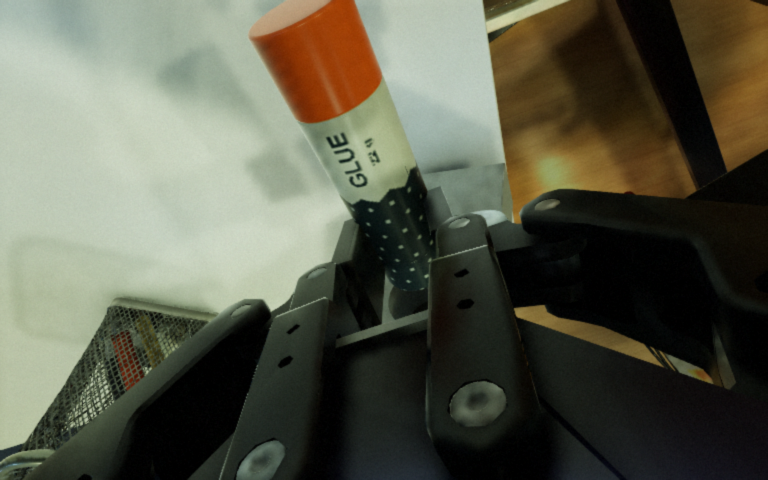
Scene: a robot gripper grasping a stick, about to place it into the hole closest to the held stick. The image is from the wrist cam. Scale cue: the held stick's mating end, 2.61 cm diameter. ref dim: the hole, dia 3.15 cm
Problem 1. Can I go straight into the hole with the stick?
Not yet. Shift the stick 4.2 mm left and 4.6 mm away from the camera. Then guide it straight in.
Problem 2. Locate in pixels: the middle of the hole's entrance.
(422, 295)
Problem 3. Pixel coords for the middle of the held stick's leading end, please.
(418, 263)
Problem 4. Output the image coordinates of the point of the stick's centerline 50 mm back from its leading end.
(367, 161)
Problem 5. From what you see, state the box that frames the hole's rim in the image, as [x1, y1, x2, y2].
[388, 266, 459, 327]
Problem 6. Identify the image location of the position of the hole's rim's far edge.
(410, 271)
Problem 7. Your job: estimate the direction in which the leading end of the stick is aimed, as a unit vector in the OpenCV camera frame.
[0.36, 0.65, 0.66]
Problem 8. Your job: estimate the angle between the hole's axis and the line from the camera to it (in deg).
38.5°
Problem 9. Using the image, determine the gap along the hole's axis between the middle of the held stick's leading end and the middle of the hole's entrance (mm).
24.5 mm
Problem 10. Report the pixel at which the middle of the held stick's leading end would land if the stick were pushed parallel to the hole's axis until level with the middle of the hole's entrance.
(435, 299)
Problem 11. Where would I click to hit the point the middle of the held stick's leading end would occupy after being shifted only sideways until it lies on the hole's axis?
(404, 260)
